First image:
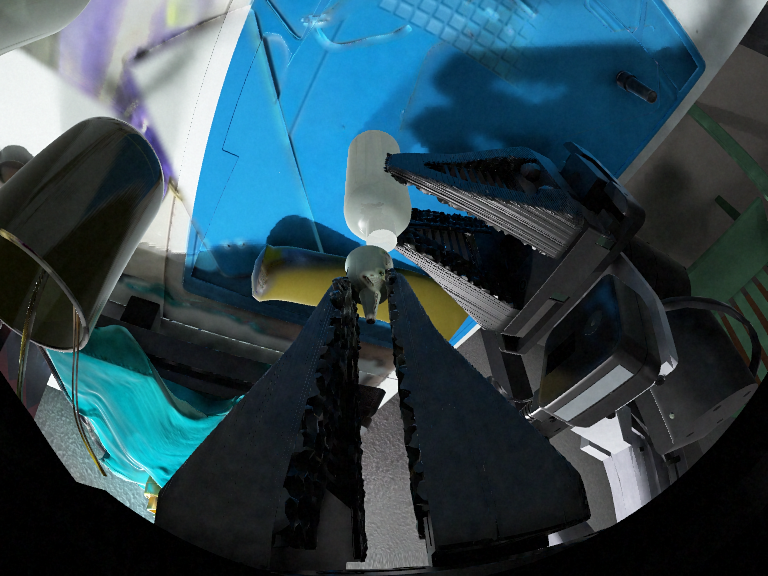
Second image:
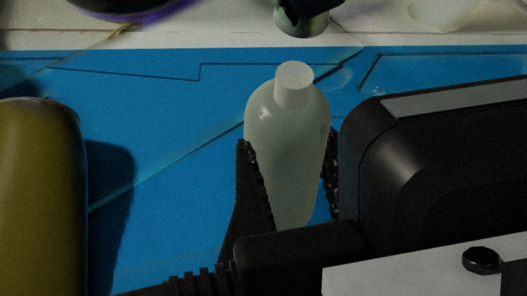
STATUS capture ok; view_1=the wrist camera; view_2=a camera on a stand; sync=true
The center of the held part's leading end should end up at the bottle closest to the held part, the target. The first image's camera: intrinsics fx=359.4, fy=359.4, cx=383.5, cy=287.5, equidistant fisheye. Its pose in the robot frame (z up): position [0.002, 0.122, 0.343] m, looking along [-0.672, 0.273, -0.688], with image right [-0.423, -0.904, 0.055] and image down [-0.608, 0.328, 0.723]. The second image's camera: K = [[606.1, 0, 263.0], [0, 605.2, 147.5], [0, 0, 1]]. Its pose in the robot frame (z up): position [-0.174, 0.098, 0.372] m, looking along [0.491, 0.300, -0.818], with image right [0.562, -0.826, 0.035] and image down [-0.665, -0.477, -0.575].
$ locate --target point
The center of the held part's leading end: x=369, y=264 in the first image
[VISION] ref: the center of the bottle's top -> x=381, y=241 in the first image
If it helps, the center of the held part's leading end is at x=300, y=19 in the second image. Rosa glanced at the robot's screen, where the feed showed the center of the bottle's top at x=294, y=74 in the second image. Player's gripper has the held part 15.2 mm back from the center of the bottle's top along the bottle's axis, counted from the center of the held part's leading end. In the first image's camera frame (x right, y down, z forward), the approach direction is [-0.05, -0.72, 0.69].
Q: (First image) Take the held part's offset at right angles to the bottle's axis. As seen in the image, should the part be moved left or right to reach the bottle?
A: Right
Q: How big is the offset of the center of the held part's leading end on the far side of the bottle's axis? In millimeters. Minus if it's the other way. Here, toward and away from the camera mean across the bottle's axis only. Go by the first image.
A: -3.7
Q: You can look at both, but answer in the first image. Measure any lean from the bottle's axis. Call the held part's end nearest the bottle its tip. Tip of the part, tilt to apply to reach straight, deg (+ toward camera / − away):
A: 4°
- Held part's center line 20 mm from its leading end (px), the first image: x=370, y=310
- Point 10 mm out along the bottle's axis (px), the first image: x=383, y=260
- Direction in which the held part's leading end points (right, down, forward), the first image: [-0.04, -0.68, 0.73]
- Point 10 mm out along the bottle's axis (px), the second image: x=297, y=49
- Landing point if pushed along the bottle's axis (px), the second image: x=296, y=59
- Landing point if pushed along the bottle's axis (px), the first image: x=368, y=234
